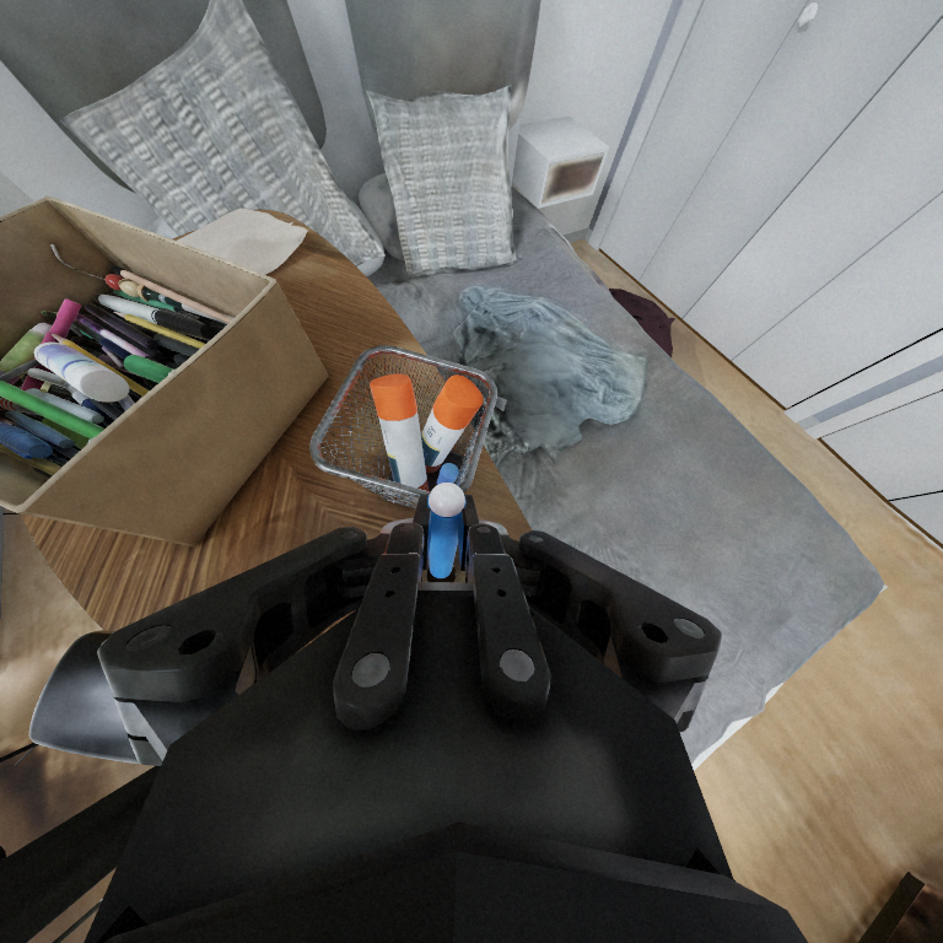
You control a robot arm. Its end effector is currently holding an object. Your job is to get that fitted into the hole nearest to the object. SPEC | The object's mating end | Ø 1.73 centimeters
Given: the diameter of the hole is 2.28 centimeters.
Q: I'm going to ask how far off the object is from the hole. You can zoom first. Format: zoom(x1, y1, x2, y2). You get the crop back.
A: zoom(360, 490, 490, 620)
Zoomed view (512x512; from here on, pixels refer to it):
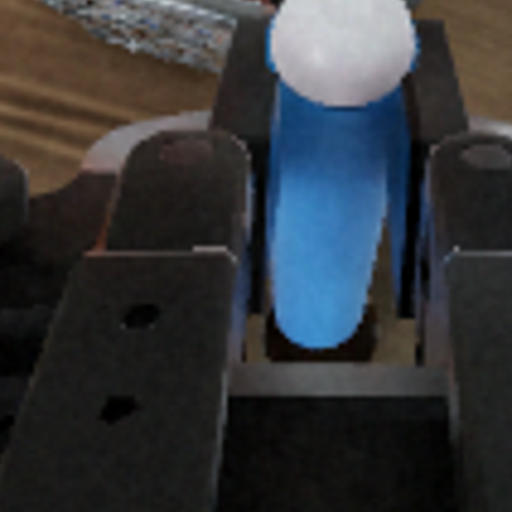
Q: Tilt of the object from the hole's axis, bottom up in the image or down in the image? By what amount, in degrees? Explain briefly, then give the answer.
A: Bottom at (319, 302)
50 mm back along its center line: (328, 199)
If it were straight, that would be at (313, 278)
The difference has a component of 80.1 px up in the image
At about 6.8 px/mm, that's 80.1 / 6.8 = 11.8 mm
Its back end leans asin(11.8 / 50) = 14° that way, so its bottom points down in the image
So: 14° down
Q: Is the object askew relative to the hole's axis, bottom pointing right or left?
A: left
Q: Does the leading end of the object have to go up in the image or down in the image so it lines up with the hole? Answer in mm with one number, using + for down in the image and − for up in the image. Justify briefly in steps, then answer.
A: Bottom at (319, 302), hole at (318, 329)
Gap along the axis ≈ 2.3 mm
Pushed straight in, it lands at (319, 303)
Its miss has a component of 25.7 px up in the image
Scale that way ≈ 5.51 px/mm
Offset = 25.7 / 5.51 = 4.7 mm
So: +4.7
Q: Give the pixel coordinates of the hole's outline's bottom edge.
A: (316, 394)
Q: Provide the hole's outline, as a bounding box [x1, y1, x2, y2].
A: [258, 267, 378, 394]
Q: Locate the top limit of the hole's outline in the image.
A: (321, 267)
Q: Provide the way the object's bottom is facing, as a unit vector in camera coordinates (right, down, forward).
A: [-0.12, 0.60, 0.79]
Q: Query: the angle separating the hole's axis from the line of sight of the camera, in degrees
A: 3
